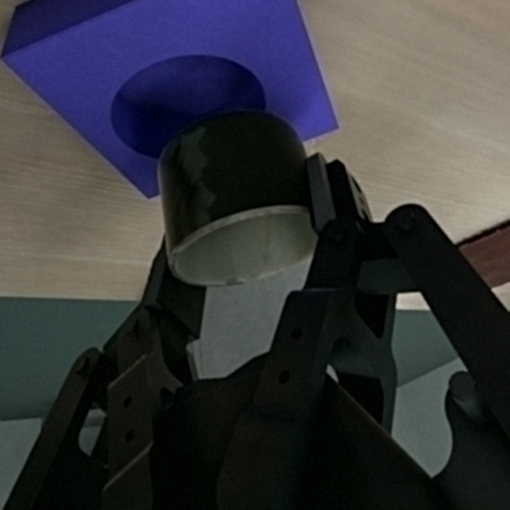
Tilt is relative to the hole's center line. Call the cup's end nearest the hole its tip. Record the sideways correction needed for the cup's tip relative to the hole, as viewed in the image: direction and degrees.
Right, 2°
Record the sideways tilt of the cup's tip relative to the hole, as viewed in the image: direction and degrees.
Left, 2°
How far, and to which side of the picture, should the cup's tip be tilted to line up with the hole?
2° to the right
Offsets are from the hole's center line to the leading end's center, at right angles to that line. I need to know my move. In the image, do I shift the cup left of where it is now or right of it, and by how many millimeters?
Left of it, 12.6 mm
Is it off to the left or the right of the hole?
right
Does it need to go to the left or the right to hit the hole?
left
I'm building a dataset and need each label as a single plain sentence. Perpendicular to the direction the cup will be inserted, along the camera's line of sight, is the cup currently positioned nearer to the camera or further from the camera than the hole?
It is positioned further from the camera.
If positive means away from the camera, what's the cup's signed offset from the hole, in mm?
+13.6 mm
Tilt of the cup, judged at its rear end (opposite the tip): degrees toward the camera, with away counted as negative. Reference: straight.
-3°
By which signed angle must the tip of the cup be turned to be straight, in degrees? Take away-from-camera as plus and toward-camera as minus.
+3°
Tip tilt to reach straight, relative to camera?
3° away from the camera.
